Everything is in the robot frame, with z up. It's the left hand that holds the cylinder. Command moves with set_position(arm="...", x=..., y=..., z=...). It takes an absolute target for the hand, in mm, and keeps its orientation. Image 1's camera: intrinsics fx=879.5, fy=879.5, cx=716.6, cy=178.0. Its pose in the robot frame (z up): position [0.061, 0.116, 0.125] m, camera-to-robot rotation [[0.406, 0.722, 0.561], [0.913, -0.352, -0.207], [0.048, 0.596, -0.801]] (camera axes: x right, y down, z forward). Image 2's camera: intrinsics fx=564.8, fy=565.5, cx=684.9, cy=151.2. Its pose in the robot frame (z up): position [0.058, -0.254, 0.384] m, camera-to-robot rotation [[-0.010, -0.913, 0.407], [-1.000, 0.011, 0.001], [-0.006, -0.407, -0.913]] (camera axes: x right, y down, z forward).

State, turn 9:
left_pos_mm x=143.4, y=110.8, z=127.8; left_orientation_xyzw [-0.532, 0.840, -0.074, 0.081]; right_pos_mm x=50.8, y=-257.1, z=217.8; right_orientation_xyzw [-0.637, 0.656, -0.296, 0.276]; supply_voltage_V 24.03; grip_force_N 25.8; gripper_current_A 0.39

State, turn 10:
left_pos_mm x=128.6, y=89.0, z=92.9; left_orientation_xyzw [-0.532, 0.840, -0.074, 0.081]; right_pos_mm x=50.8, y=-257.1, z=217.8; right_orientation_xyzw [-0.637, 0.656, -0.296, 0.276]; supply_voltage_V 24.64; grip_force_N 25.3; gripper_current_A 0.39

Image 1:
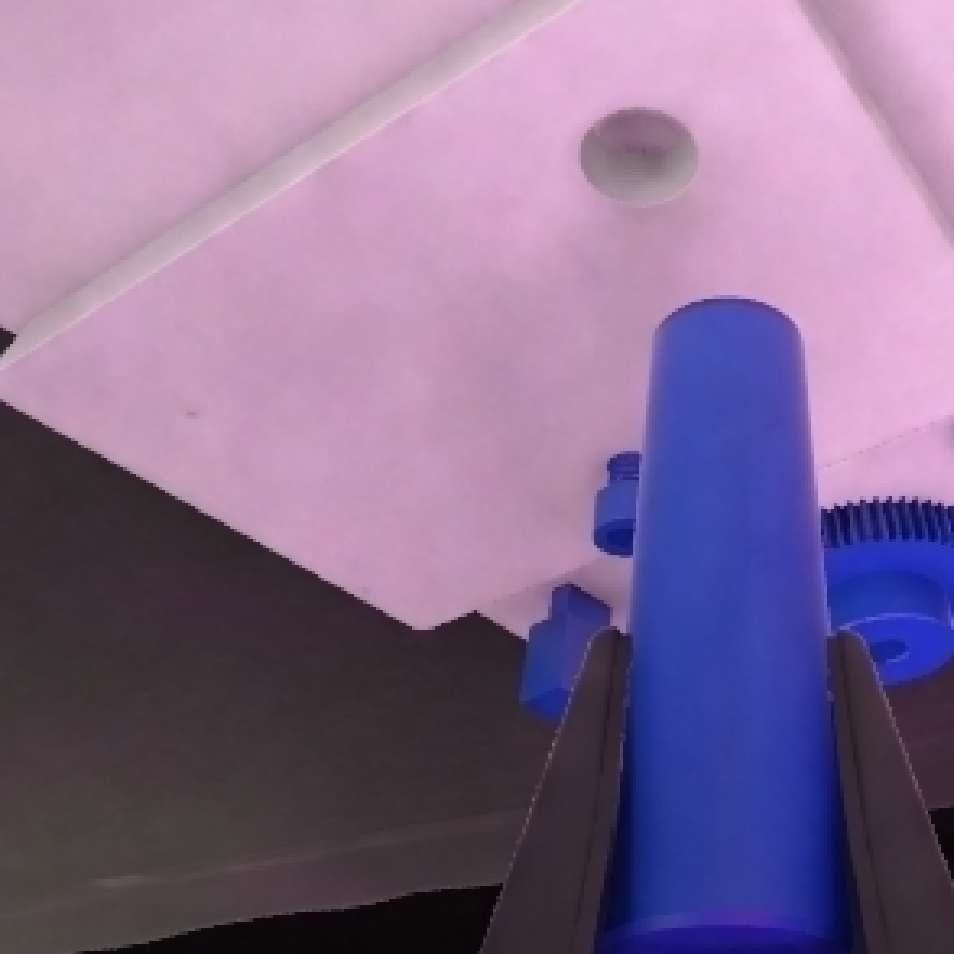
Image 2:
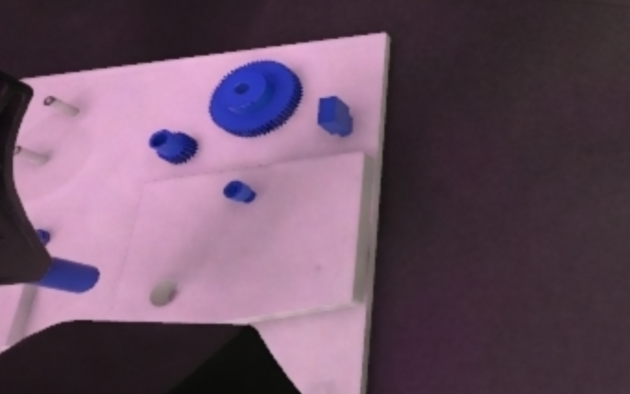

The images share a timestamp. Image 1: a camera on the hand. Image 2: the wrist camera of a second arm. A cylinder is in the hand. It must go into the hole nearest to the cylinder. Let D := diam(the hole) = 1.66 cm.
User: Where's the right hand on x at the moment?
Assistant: 50.8
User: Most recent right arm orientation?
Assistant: [-0.637, 0.656, -0.296, 0.276]
